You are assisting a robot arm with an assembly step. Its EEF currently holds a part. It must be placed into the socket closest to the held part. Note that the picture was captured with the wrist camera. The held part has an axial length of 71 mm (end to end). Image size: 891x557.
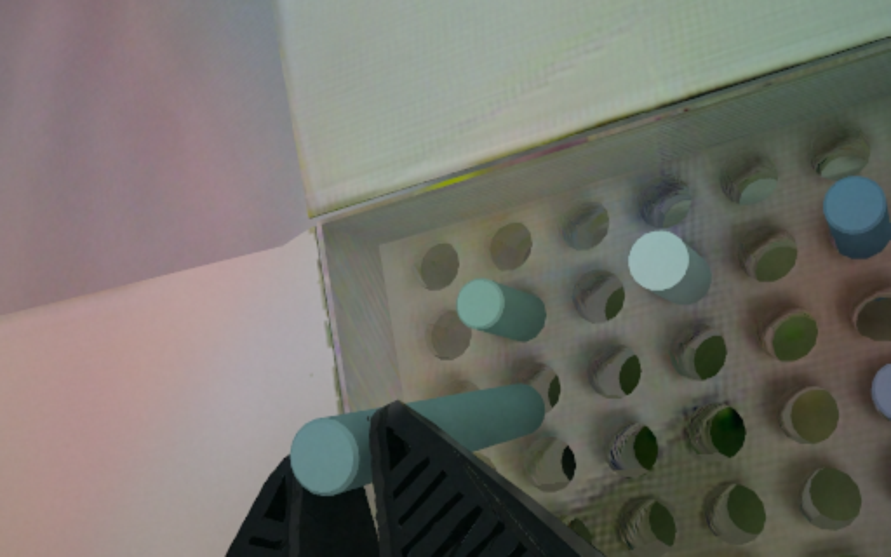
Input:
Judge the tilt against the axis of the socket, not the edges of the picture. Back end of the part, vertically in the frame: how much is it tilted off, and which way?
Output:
5°, down
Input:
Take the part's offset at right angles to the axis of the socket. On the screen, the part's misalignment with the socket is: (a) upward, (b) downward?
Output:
(b) downward
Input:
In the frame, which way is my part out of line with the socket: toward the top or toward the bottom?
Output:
bottom
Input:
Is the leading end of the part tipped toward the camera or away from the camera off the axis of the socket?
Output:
Away
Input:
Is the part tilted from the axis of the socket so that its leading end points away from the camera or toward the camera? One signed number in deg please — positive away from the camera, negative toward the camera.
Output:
4
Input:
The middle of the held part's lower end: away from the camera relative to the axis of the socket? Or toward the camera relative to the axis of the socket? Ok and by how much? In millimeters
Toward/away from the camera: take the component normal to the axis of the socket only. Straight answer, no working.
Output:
Away, 2 mm
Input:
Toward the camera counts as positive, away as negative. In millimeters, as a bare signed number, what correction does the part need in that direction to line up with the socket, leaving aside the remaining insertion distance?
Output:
2
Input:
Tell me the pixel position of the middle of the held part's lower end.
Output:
[519, 409]
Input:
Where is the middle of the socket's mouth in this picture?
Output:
[535, 388]
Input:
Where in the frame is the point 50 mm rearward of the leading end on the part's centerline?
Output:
[401, 438]
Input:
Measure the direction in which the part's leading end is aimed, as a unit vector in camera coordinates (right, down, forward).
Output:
[0.35, 0.05, 0.94]
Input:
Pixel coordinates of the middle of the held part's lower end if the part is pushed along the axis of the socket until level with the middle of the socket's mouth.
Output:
[521, 409]
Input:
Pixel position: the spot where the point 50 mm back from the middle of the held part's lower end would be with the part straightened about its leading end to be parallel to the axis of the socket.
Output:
[378, 398]
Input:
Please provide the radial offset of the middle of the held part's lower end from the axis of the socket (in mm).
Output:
4 mm
